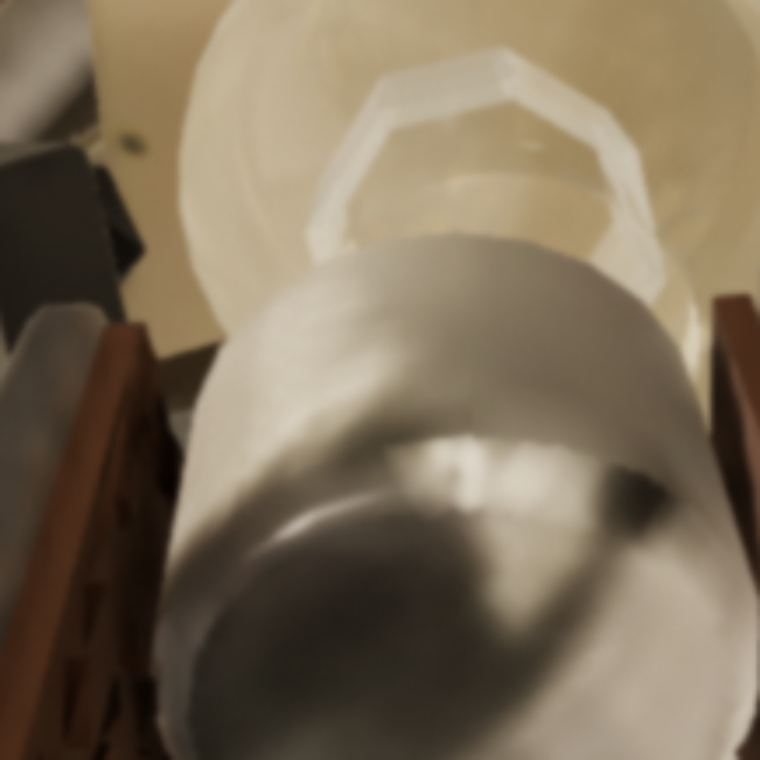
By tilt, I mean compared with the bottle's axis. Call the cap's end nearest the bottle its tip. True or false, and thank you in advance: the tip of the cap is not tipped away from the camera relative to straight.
True
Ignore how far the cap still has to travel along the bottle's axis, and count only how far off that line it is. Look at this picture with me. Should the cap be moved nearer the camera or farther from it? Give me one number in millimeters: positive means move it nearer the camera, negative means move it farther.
+7.4 mm
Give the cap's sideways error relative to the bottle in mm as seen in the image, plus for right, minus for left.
-3.5 mm
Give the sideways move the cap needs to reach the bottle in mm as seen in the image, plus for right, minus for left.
+3.5 mm
